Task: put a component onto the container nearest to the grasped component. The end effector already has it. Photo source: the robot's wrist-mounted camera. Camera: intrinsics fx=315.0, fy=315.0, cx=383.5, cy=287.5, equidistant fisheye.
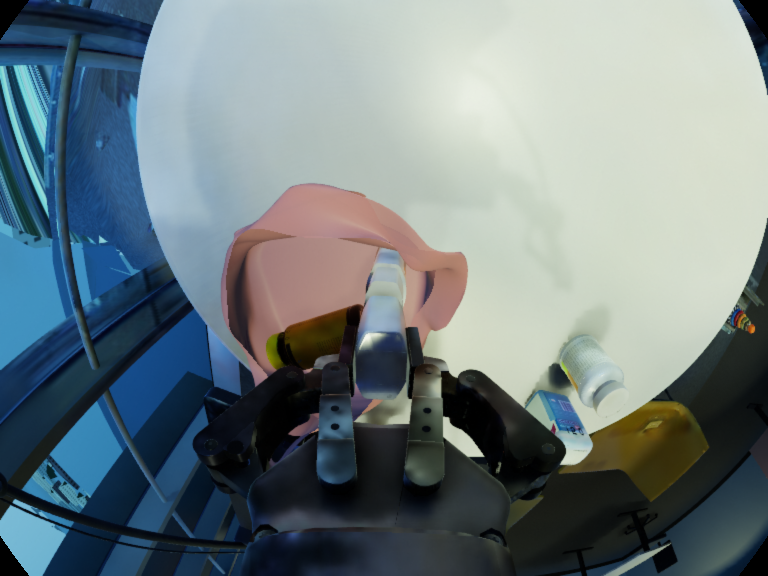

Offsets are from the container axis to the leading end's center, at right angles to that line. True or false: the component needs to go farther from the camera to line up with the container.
False

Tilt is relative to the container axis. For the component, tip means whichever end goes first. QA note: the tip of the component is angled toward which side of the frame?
Left

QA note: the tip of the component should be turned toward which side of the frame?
Right

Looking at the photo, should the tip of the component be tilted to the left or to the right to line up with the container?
To the right.

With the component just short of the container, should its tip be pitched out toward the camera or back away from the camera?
Out toward the camera

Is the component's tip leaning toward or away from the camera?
It's leaning away from the camera.

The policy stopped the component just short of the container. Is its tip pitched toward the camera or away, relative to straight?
Its tip is pitched away from the camera.
